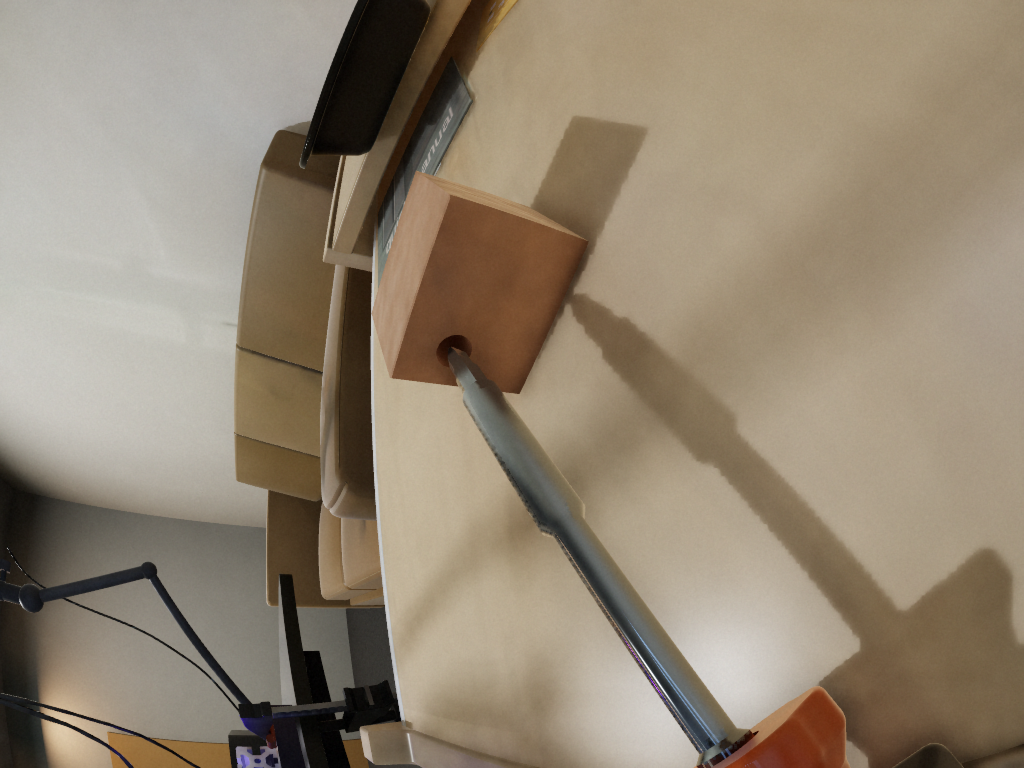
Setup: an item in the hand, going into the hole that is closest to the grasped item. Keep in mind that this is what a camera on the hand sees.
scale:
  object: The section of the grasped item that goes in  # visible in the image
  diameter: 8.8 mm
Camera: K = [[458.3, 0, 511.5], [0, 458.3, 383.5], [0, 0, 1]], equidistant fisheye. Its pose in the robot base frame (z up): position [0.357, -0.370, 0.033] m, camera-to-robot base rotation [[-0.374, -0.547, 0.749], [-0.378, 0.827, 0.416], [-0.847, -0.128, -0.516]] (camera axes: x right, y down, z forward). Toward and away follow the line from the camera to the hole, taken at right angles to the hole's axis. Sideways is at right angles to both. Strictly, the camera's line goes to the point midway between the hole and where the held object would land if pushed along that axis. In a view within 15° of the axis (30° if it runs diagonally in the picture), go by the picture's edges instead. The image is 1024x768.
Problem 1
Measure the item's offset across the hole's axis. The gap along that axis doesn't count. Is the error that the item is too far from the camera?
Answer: No
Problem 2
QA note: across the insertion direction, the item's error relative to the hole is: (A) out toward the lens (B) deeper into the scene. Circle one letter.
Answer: A
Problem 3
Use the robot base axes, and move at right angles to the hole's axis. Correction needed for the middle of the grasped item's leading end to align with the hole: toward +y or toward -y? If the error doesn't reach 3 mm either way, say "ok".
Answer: ok
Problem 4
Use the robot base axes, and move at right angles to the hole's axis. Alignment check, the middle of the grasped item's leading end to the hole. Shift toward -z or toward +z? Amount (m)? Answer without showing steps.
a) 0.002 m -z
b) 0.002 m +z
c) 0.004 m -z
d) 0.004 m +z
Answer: a
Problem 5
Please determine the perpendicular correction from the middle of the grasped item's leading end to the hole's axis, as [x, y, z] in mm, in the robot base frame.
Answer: [0.0, 0.8, -1.5]
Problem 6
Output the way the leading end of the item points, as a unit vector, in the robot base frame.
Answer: [1.00, 0.02, 0.04]
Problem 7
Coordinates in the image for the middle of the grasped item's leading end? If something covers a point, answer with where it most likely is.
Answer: [450, 348]
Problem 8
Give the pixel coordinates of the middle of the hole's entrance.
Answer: [454, 351]
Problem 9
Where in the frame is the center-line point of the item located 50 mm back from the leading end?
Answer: [536, 479]
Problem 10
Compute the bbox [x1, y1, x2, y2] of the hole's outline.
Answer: [436, 334, 471, 367]
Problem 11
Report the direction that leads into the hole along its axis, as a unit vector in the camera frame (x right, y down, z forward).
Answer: [-0.37, -0.55, 0.75]
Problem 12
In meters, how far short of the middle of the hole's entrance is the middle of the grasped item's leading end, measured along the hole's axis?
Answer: 0.000 m
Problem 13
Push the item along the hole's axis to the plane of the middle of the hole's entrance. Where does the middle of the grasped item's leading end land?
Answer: [450, 348]
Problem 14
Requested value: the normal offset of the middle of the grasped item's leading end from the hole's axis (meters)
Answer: 0.002 m
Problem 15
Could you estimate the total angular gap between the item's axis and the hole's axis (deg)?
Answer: 2°
